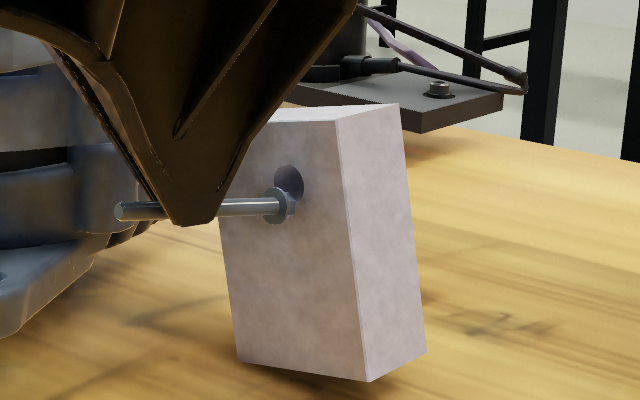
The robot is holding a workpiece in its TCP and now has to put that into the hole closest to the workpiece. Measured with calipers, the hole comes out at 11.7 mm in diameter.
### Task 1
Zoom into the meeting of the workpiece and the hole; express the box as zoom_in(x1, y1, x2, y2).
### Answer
zoom_in(220, 130, 360, 270)
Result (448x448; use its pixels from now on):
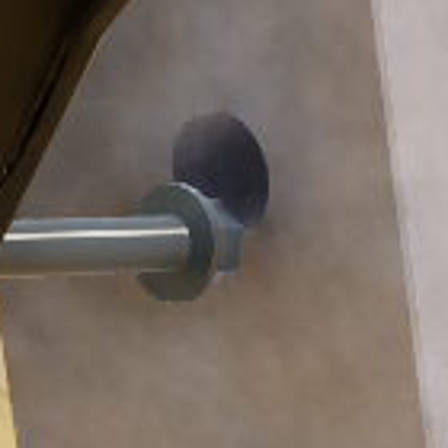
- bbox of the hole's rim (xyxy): [171, 109, 269, 238]
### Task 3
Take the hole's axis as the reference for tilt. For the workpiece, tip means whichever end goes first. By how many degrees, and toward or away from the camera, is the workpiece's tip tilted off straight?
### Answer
2.3 degrees, away from the camera.
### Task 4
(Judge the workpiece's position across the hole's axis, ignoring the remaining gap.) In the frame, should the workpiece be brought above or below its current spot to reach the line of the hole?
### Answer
Above
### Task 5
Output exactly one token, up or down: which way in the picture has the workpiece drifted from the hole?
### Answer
down
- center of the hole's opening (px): (219, 173)
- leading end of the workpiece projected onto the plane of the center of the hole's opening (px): (240, 234)
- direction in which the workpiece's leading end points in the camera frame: [0.67, -0.02, 0.74]
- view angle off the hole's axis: 44.8°
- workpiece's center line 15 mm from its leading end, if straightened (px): (99, 279)
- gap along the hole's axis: 0.0029 m
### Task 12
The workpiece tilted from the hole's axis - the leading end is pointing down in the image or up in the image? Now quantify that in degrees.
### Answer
10.6° down
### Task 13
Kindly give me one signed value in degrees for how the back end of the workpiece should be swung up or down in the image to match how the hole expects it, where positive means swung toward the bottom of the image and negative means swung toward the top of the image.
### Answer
+10.6°
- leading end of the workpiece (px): (218, 241)
